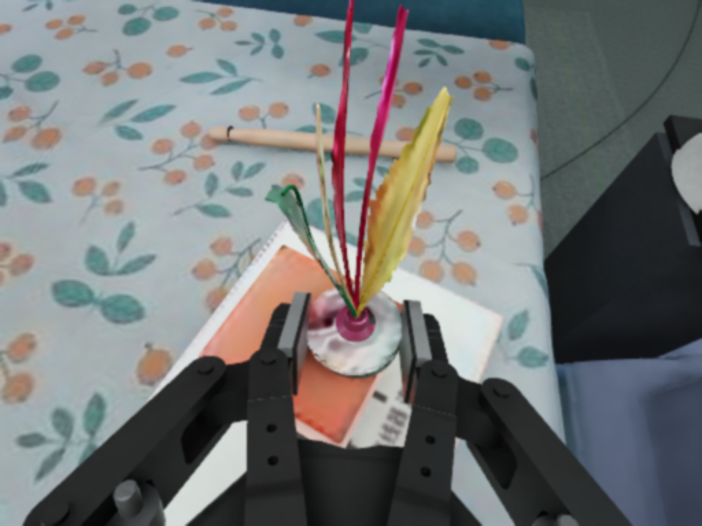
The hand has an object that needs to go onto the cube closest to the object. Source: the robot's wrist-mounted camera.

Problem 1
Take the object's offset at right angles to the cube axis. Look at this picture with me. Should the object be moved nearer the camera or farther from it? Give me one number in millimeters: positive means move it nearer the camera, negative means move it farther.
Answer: -5.4 mm

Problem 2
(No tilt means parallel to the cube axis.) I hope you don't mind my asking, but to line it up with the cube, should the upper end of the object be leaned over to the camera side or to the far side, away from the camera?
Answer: Camera side

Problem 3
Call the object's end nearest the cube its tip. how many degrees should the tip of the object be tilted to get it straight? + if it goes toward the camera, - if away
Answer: -4.2°

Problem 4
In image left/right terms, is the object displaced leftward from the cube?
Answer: No
